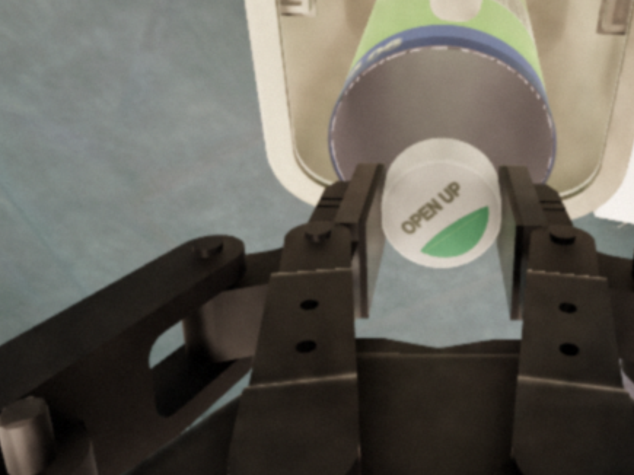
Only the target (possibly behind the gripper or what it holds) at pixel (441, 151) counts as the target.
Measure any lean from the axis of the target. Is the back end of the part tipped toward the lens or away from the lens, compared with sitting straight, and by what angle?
Toward the lens, 12°

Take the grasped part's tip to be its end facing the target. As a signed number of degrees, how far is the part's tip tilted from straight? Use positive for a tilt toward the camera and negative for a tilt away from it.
-12°

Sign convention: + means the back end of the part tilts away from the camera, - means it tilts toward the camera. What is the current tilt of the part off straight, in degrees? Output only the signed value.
-12

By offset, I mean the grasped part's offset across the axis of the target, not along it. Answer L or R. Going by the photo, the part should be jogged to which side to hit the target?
L

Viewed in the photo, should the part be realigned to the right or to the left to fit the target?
Left
